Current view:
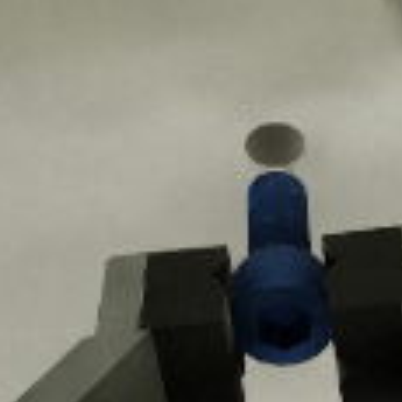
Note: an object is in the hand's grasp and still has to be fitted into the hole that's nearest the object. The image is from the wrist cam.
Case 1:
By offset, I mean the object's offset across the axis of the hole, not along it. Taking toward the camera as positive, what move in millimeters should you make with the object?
-7.0 mm
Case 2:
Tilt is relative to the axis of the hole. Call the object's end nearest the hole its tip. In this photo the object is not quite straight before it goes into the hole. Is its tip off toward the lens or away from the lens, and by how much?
Away from the lens, 11.8°
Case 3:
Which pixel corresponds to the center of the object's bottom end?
(277, 193)
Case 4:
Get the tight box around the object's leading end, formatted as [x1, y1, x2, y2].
[247, 168, 306, 217]
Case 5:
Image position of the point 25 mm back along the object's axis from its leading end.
(282, 310)
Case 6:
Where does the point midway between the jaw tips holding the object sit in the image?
(281, 275)
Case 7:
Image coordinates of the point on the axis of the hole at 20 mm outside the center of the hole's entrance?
(279, 246)
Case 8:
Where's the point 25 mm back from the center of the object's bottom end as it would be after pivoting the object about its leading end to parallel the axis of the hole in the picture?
(282, 340)
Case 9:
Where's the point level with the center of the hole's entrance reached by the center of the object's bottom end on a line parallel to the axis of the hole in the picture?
(274, 111)
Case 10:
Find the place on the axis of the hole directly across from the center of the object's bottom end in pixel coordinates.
(278, 227)
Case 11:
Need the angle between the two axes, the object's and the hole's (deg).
11.8 degrees
